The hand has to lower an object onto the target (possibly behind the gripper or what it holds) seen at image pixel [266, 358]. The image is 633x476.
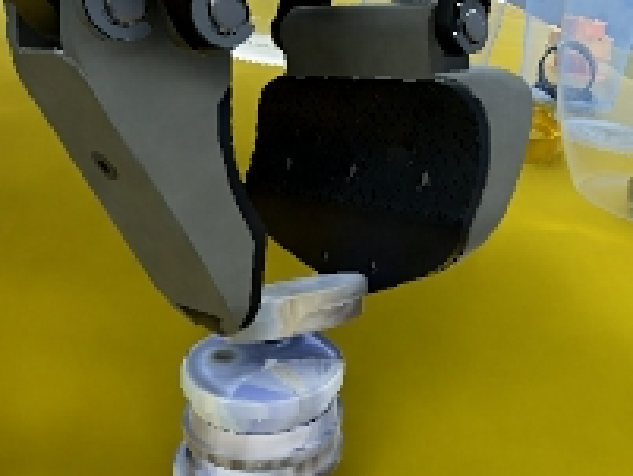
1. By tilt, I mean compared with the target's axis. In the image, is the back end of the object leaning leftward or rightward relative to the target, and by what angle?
Leftward, 13°
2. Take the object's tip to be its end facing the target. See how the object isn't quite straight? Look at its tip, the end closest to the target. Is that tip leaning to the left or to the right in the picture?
Right
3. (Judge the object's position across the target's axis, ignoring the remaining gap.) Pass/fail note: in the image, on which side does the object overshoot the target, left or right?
Right
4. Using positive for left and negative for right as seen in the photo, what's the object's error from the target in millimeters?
-4.2 mm
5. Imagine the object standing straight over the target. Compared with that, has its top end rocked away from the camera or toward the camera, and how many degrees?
Away from the camera, 21 degrees.
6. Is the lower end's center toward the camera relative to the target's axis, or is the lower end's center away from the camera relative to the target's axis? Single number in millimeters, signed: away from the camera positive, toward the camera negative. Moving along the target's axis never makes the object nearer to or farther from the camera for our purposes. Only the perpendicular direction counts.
3.3
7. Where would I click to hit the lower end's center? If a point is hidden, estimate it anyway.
(295,324)
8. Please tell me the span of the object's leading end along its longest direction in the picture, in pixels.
144 px
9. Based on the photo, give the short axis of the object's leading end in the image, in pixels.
22 px
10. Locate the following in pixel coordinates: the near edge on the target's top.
(261,403)
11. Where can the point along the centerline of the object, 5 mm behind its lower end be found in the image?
(290,296)
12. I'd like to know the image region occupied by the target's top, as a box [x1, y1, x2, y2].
[180, 320, 345, 403]
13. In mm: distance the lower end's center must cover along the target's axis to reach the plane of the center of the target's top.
4.9 mm
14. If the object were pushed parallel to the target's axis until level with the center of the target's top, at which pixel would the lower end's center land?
(293,348)
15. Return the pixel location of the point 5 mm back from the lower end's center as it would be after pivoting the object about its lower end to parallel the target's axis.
(297,299)
